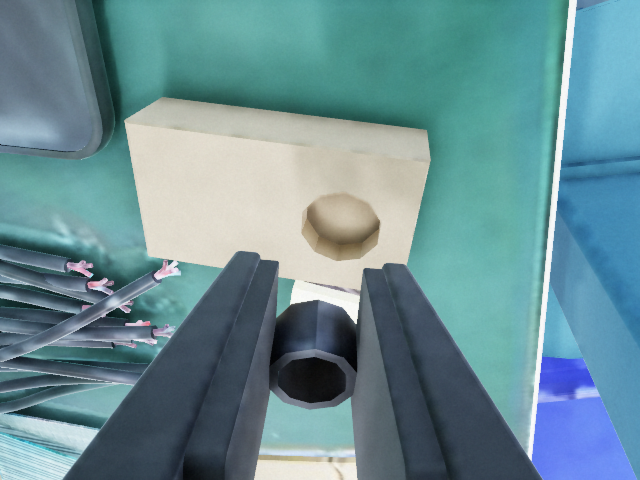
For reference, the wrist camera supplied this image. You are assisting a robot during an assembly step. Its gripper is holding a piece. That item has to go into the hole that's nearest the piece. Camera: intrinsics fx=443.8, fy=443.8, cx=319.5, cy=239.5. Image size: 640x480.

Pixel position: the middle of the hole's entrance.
[340, 228]
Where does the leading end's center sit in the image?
[315, 330]
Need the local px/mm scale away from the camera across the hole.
4.1
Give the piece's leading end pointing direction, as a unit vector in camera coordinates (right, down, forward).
[0.03, -0.56, 0.83]
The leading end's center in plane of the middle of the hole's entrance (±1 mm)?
No
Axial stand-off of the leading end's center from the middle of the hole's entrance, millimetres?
23 mm
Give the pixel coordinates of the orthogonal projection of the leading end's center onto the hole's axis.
[323, 300]
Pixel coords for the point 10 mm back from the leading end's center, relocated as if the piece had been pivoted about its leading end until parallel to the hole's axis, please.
[304, 375]
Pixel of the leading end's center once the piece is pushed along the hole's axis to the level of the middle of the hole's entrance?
[332, 255]
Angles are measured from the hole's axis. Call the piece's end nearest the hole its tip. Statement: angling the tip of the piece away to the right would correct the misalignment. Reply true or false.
true
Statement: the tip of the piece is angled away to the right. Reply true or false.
false
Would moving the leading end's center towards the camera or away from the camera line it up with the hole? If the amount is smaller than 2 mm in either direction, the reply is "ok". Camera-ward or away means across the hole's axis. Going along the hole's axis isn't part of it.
Towards
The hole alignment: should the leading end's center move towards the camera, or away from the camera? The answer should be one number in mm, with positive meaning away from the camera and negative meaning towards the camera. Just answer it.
-7
